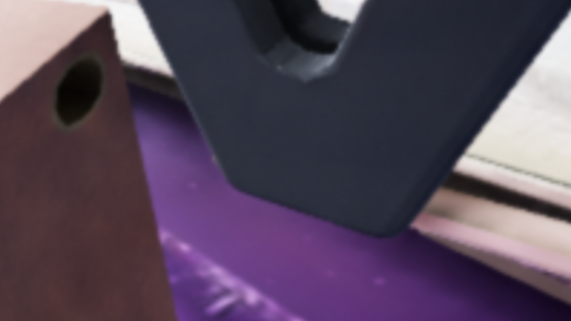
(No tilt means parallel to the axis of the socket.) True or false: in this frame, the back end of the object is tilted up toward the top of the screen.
False
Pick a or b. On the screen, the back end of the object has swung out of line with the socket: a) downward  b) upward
a
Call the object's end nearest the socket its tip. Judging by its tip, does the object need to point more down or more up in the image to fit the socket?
down
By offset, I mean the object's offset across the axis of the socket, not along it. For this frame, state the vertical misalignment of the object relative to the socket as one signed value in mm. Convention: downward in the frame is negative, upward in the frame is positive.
-2 mm
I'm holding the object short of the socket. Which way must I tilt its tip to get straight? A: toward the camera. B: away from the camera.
B
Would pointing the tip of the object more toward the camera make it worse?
Yes
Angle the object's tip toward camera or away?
away
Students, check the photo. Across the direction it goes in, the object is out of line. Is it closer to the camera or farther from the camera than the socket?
Farther
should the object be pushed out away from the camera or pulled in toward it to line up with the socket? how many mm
pulled in toward the camera, 1 mm
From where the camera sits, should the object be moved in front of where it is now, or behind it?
in front
